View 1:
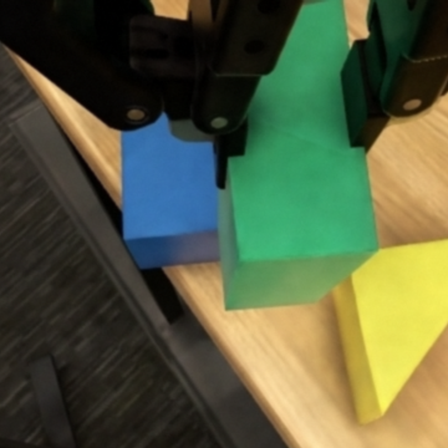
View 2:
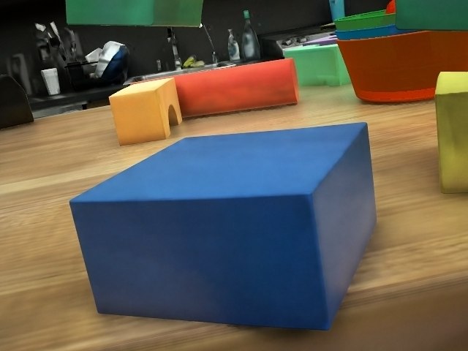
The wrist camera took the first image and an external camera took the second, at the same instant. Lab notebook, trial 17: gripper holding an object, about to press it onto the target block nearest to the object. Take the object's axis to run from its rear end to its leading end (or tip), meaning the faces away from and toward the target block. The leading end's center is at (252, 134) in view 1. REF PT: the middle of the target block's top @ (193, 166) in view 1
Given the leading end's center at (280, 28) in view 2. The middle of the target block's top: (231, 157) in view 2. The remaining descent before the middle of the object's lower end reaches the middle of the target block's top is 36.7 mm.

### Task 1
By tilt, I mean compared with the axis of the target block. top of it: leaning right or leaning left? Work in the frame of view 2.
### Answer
right

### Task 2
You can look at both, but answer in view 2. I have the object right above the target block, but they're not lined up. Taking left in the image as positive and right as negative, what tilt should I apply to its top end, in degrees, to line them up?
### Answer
10°
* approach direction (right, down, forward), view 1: [0.13, 0.34, 0.93]
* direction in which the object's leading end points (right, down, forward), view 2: [-0.02, 0.97, 0.25]

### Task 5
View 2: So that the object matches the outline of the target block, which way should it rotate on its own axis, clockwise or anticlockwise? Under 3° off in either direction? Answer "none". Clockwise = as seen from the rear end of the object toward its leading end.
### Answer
none

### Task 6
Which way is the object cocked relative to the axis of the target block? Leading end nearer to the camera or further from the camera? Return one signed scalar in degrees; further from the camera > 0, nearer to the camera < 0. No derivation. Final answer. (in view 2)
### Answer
-1

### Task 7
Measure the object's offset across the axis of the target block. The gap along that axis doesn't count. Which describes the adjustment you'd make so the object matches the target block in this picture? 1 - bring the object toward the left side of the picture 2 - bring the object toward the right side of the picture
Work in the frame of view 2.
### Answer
1
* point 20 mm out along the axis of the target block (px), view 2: (220, 96)
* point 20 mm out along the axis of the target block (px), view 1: (188, 142)

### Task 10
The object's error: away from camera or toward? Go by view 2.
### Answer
Away from the camera.

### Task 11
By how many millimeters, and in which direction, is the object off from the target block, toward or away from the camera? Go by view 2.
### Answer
21.9 mm away from the camera
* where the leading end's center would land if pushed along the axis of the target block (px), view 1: (253, 181)
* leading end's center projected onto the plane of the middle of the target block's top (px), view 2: (295, 132)
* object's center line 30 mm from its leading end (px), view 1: (260, 93)

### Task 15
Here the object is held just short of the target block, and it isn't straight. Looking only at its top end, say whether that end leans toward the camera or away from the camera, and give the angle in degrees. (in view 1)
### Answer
Toward the camera, 9°

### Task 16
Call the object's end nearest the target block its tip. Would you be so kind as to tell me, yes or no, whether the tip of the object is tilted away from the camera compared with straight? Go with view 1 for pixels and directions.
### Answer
Yes
